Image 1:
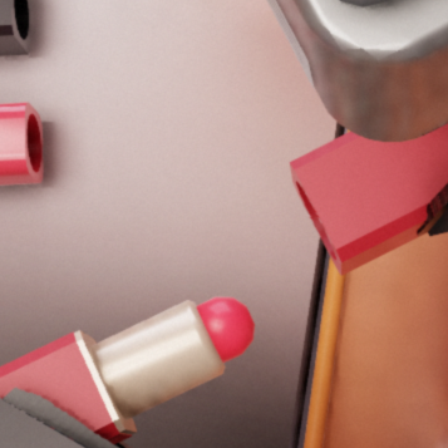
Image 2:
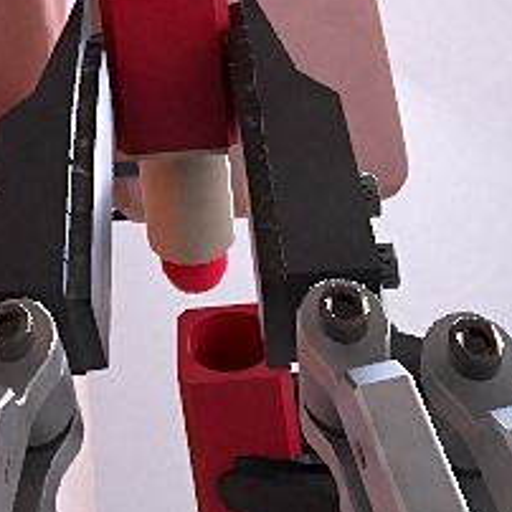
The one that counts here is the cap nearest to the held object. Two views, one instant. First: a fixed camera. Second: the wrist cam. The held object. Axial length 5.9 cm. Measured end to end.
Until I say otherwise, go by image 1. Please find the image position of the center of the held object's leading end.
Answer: x=250, y=315

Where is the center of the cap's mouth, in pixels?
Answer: x=316, y=220

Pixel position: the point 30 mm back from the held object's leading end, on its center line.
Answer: x=107, y=383

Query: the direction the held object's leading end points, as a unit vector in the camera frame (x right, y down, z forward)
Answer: [0.90, -0.43, -0.01]

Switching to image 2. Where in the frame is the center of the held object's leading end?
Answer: x=197, y=285

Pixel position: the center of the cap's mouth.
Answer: x=230, y=340

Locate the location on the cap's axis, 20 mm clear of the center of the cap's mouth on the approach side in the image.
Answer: x=217, y=244

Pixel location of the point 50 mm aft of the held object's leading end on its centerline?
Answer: x=166, y=16

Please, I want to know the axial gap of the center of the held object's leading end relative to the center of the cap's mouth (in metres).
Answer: 0.0188 m

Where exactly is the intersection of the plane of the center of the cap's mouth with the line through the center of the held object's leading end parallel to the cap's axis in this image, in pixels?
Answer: x=211, y=379

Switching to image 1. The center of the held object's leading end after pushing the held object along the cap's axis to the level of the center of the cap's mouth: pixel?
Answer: x=339, y=270

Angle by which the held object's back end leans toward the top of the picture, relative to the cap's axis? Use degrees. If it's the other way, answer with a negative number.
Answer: +1

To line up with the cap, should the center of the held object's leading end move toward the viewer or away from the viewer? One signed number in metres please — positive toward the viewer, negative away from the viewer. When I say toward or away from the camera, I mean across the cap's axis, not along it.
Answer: +0.0026

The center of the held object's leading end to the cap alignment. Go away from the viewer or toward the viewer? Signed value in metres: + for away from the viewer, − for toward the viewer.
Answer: -0.0026

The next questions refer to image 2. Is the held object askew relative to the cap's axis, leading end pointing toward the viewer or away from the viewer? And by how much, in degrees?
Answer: Toward, 1°

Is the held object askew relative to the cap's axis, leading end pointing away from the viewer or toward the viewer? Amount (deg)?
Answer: Toward, 1°
